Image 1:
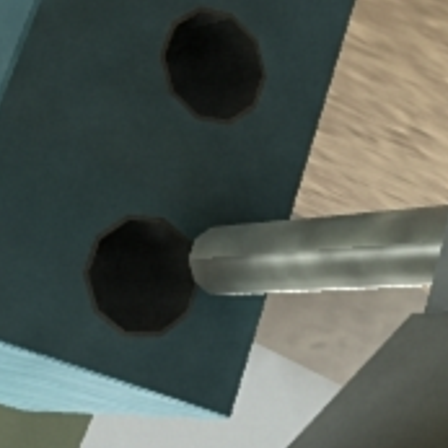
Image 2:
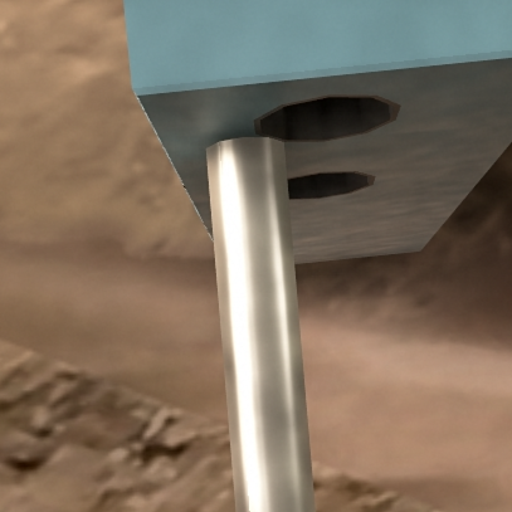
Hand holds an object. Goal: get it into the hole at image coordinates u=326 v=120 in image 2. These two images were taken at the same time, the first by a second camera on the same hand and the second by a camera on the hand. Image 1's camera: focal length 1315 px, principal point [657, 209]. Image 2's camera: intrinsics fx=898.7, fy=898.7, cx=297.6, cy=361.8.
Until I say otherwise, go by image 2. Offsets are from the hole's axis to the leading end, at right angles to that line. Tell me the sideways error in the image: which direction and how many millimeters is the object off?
Left, 9.0 mm

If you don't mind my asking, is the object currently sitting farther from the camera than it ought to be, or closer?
farther
